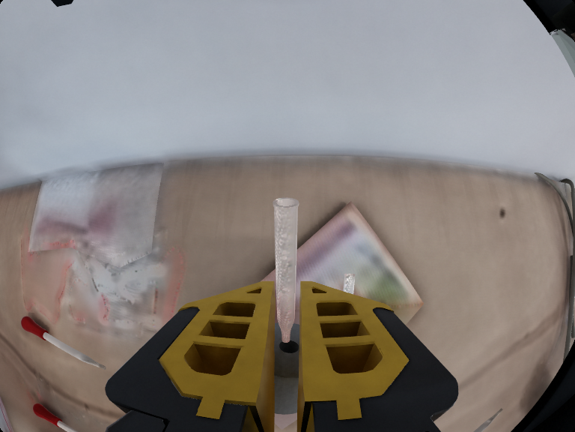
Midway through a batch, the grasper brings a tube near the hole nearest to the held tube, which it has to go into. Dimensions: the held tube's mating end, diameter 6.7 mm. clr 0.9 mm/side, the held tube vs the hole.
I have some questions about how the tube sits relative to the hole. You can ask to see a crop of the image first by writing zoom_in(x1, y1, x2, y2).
zoom_in(230, 280, 340, 390)
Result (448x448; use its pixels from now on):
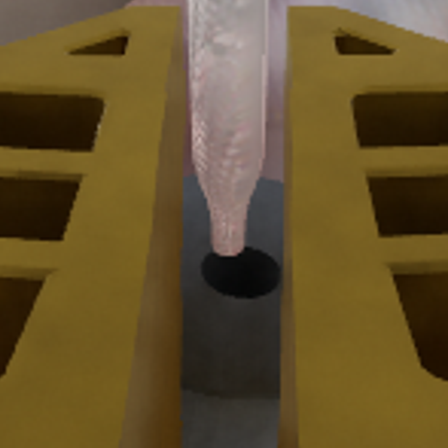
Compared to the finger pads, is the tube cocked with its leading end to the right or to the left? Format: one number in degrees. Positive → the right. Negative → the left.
0
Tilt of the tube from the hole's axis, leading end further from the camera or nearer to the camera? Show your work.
If it were straight, the tube would be seen about 49° from end-on
It's seen about 36° from end-on
Its rear end leans 49 - 36 = 13° nearer to the camera, so its leading end points further from the camera
Answer: further
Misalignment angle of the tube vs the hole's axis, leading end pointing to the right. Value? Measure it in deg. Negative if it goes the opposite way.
5
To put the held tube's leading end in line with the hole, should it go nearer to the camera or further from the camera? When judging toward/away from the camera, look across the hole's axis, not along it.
nearer
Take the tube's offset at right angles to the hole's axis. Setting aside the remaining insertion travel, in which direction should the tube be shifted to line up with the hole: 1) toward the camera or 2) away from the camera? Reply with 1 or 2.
1
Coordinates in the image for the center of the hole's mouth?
(241,271)
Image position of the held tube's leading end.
(228,243)
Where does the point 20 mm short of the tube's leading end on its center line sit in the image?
(228,117)
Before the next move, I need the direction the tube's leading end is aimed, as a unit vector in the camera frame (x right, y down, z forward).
[0.00, 0.90, 0.43]
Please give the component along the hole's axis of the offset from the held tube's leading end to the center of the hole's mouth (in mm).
2.4
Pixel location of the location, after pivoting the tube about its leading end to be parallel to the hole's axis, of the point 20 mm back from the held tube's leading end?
(252,87)
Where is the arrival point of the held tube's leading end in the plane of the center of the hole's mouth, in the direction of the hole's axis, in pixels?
(225,260)
